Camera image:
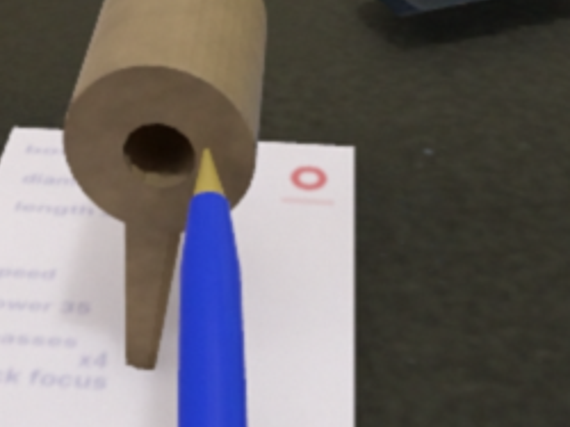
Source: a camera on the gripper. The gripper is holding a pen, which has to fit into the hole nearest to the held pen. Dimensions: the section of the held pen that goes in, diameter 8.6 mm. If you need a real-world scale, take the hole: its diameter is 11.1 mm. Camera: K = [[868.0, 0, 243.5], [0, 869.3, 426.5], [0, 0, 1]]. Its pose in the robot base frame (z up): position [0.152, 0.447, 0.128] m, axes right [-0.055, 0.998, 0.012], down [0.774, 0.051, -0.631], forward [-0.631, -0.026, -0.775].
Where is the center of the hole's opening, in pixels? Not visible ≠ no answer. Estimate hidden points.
[159, 156]
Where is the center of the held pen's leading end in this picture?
[206, 151]
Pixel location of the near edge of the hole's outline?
[164, 123]
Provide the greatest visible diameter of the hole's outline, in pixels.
74 px
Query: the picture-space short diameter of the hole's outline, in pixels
61 px
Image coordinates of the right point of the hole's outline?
[195, 163]
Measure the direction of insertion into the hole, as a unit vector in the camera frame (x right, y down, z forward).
[0.06, -0.77, 0.63]
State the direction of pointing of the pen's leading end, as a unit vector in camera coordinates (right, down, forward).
[-0.03, -0.90, 0.44]
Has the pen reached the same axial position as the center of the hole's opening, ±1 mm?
yes
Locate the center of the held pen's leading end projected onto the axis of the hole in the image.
[158, 158]
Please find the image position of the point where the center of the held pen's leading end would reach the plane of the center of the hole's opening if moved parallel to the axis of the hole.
[206, 149]
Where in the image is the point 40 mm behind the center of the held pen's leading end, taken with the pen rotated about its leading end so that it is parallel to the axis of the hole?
[179, 341]
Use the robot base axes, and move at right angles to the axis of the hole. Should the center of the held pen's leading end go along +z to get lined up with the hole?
no
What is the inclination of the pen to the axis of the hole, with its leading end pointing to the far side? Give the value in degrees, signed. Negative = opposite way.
-12
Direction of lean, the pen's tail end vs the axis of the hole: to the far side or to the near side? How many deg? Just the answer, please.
far side, 12 deg
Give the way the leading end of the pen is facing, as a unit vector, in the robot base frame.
[-0.97, -0.09, 0.23]
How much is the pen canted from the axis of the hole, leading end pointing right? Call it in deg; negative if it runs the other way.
-7
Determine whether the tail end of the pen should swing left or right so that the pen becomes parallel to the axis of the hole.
left
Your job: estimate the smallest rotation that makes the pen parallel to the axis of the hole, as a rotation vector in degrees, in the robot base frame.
[0, -13, -5]
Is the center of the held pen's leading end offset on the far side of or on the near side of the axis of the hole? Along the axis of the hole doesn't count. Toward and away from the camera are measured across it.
near side
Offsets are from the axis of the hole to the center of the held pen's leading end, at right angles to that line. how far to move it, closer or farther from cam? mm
farther, 2.9 mm
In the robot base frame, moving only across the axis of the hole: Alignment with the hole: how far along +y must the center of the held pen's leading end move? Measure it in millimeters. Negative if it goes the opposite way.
-7.3
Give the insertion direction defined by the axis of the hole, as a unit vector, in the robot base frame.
[-1.00, 0.00, 0.00]
